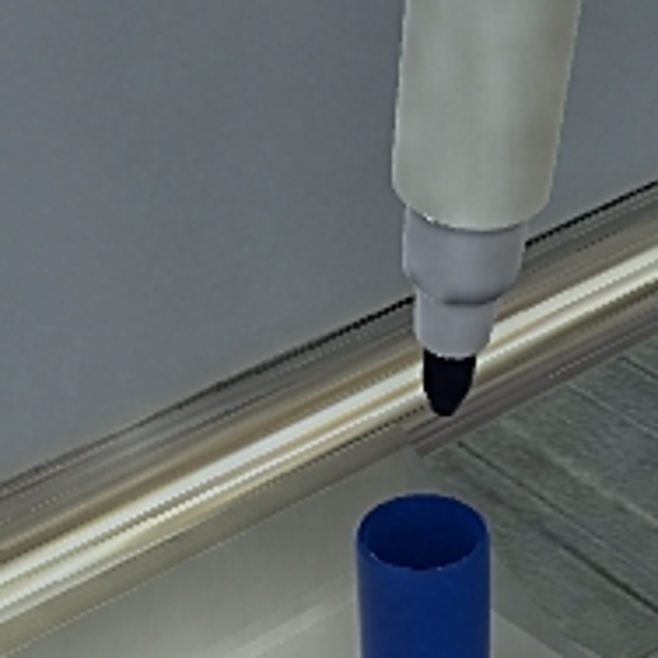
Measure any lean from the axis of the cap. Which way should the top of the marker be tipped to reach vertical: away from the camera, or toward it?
away
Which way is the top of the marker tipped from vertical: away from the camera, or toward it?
toward
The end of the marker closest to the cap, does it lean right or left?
It leans left.
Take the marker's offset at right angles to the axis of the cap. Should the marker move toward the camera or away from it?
away
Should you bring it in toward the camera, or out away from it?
Out away from it
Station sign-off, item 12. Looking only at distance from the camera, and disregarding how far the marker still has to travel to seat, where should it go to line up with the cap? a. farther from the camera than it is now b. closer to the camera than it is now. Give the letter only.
a
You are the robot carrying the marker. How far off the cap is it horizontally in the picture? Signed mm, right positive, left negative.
+1.6 mm
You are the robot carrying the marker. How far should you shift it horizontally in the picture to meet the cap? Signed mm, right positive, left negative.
-1.6 mm
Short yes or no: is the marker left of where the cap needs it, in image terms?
No
